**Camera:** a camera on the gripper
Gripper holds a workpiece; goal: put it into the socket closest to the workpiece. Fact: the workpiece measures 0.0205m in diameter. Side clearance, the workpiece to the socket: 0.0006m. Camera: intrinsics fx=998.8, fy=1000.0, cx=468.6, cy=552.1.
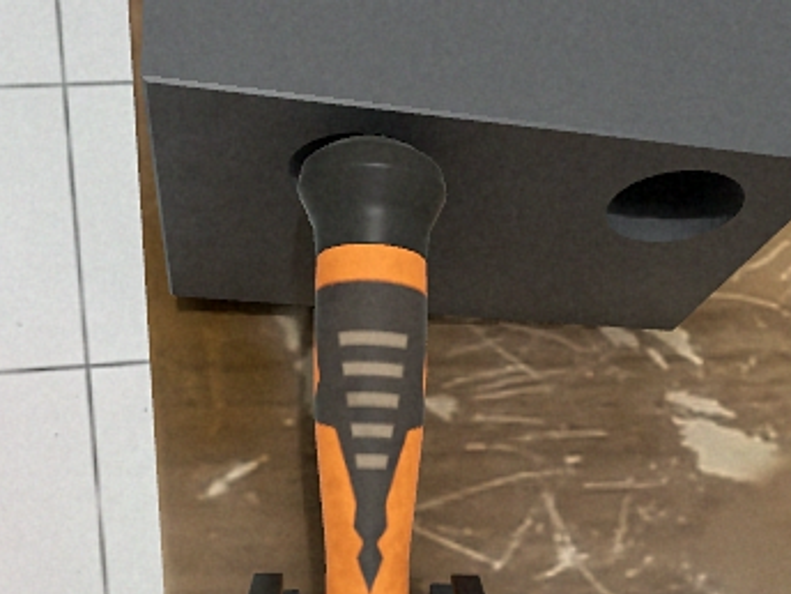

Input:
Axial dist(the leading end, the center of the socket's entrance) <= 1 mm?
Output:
yes
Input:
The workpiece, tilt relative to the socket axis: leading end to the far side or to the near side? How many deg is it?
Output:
9° to the near side
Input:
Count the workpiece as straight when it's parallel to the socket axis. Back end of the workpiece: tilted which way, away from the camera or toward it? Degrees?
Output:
Away from the camera, 9°
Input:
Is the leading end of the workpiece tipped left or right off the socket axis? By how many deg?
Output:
1° right
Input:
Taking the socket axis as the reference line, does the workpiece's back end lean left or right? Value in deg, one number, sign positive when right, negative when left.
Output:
-1
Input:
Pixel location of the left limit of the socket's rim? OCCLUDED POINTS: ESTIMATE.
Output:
(286, 174)
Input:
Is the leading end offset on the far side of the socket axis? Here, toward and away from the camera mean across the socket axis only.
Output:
no
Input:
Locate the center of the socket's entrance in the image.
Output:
(361, 176)
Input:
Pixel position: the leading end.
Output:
(373, 146)
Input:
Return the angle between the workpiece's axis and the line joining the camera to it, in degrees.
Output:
66
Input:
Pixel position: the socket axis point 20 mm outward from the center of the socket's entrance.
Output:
(362, 303)
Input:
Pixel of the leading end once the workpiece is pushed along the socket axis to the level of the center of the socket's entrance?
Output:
(373, 140)
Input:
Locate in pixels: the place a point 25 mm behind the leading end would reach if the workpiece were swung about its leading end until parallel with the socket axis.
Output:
(375, 315)
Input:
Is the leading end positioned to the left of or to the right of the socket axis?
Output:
right
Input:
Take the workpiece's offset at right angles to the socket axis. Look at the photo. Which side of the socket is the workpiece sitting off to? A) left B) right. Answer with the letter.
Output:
B
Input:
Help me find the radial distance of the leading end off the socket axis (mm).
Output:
9.3
